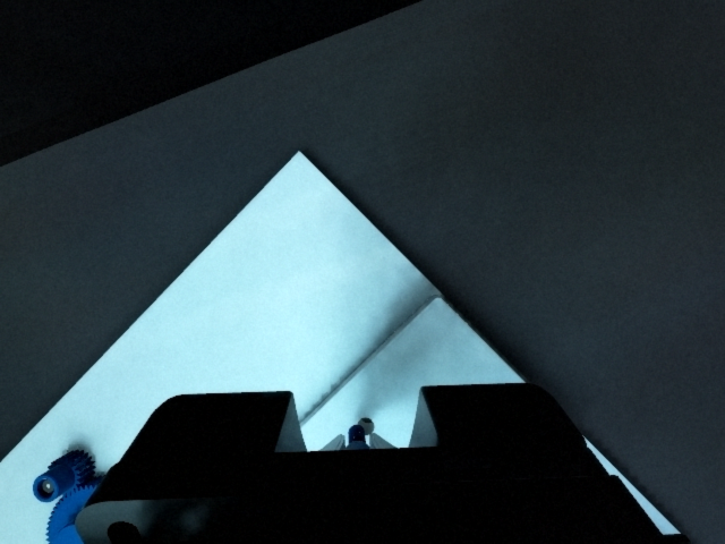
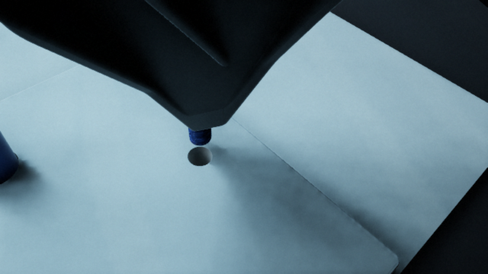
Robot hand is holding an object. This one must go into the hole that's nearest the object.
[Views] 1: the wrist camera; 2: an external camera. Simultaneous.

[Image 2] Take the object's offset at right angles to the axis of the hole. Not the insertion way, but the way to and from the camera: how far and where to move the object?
4.1 mm closer to the camera
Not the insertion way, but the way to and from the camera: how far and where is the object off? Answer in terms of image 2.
4.1 mm too far from the camera
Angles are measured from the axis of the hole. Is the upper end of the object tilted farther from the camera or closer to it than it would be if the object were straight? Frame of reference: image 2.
closer
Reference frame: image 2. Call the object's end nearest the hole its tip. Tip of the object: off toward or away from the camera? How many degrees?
Away, 7°
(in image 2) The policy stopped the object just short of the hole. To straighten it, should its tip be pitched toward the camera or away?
Its tip should be pitched toward the camera.
